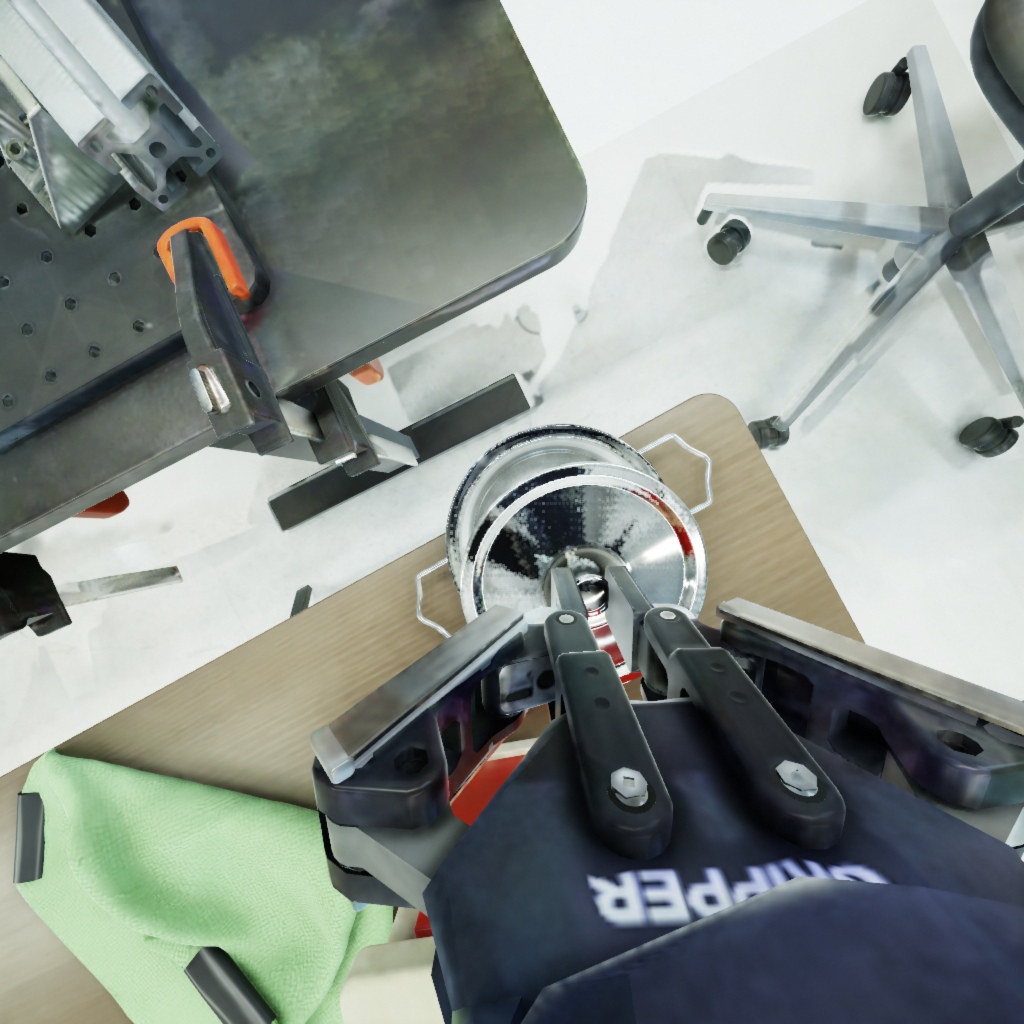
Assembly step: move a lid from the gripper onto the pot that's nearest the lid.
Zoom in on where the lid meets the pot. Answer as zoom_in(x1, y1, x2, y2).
zoom_in(360, 330, 890, 860)
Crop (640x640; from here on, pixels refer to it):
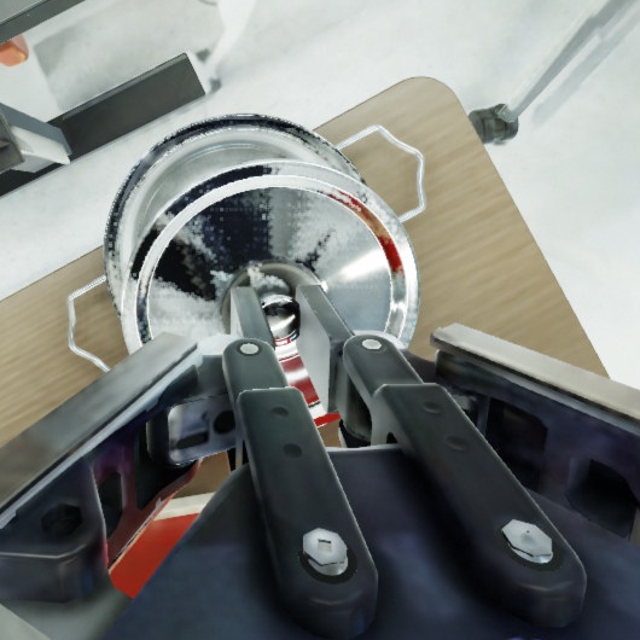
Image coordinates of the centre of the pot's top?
(242, 254)
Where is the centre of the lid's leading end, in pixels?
(270, 306)
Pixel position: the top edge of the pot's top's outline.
(242, 111)
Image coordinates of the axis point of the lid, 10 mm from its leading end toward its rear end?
(276, 319)
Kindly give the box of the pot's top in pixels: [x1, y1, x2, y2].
[102, 112, 385, 393]
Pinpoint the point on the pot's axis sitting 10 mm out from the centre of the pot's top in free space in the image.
(243, 257)
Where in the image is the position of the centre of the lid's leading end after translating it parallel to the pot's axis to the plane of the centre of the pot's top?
(265, 298)
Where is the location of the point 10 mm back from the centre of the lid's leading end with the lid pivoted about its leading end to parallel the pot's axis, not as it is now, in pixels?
(273, 312)
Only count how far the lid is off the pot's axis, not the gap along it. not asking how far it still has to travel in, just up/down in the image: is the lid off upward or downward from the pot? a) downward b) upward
a
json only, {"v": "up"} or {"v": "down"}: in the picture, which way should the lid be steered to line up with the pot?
{"v": "up"}
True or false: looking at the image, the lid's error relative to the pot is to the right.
True
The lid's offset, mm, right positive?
8.5 mm
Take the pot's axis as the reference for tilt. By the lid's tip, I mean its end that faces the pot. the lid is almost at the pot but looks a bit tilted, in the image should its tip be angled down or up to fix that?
its tip should be angled down.
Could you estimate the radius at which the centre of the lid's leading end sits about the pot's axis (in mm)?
17.6 mm
